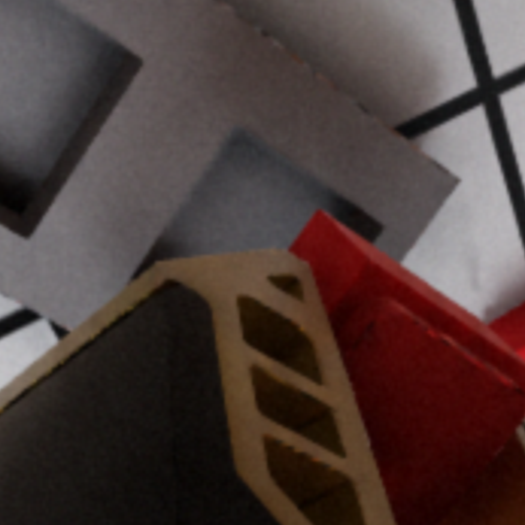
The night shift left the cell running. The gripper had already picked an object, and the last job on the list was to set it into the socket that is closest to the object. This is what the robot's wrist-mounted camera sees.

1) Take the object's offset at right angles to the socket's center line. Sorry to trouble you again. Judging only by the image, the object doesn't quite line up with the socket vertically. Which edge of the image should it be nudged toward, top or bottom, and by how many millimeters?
Bottom, 5 mm
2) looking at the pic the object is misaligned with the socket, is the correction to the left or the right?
to the right
